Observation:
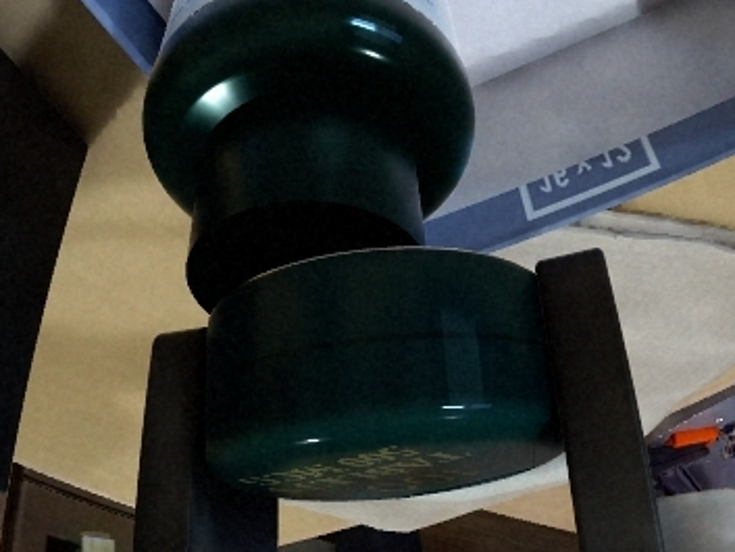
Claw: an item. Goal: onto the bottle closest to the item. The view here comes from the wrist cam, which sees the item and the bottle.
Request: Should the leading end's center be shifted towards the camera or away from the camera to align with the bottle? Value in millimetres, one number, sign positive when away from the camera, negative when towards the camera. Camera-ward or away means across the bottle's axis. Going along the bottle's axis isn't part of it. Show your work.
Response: Leading end at (380, 323), bottle at (307, 282)
Gap along the axis ≈ 9.2 mm
Pushed straight on, it lands at (375, 260)
Its miss has a component of 20.3 px towards the camera
Scale that way ≈ 4.77 px/mm
Offset = 20.3 / 4.77 = 4.3 mm
=> +4.3

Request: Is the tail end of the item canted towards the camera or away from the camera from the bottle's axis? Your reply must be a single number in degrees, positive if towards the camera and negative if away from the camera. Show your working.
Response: If it were straight, the item would be seen about 57° from end-on
It's seen about 69° from end-on
Its tail end leans 69 - 57 = 12° away from the camera, so its leading end points towards the camera
=> -12

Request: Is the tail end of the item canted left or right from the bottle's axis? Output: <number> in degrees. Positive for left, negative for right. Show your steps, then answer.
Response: Leading end at (380, 323)
10 mm back along its center line: (388, 406)
If it were straight, that would be at (386, 399)
The difference has a component of 2.7 px right
At about 9.21 px/mm, that's 2.7 / 9.21 = 0.3 mm
Its tail end leans asin(0.3 / 10) = 2° that way, so its leading end points left
=> -2

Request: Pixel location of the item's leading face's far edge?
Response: (375, 374)

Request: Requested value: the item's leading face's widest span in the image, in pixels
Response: 344 px

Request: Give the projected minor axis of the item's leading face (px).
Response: 128 px

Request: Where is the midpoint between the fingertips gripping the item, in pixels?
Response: (390, 326)

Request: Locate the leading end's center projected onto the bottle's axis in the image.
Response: (307, 344)

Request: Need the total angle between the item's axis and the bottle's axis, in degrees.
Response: 11°

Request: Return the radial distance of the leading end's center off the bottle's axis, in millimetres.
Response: 9.6 mm
